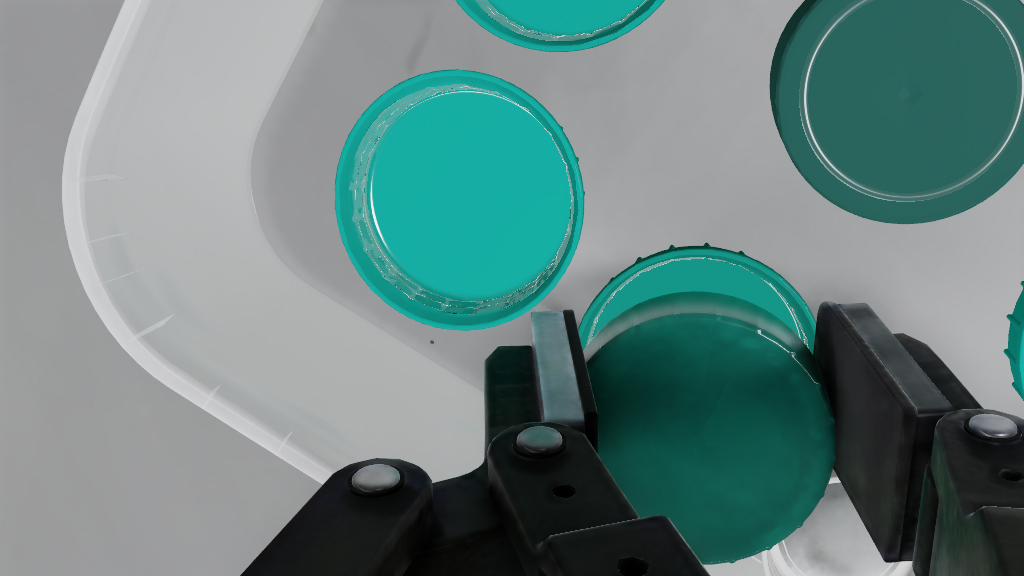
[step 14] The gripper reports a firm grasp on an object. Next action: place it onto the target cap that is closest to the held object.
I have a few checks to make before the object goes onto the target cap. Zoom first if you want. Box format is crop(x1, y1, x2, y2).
crop(500, 56, 1020, 576)
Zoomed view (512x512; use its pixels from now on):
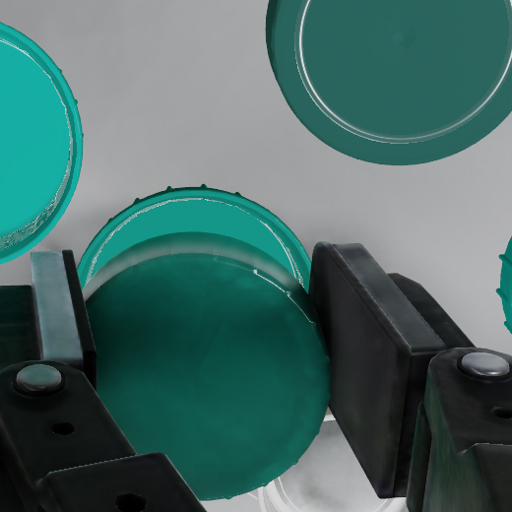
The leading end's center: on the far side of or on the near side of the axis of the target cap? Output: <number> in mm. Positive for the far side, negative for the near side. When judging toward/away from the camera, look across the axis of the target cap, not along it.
6
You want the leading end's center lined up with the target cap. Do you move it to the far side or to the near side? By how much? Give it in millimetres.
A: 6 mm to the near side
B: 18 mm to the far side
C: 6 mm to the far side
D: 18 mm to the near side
A
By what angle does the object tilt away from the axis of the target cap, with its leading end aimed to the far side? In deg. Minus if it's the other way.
-5
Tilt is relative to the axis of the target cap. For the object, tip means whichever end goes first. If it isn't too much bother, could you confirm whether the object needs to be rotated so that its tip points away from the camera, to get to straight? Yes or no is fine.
Yes
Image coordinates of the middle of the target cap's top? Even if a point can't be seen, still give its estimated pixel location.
(191, 312)
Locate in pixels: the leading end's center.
(192, 356)
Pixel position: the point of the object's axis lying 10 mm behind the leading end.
(192, 381)
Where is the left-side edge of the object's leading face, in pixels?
(62, 353)
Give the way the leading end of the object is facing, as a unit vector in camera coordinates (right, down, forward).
[0.16, -0.27, 0.95]
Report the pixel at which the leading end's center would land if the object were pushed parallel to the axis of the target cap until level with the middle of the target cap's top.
(192, 350)
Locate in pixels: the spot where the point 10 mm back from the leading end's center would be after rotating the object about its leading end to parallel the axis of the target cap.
(192, 376)
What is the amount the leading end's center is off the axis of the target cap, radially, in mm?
6
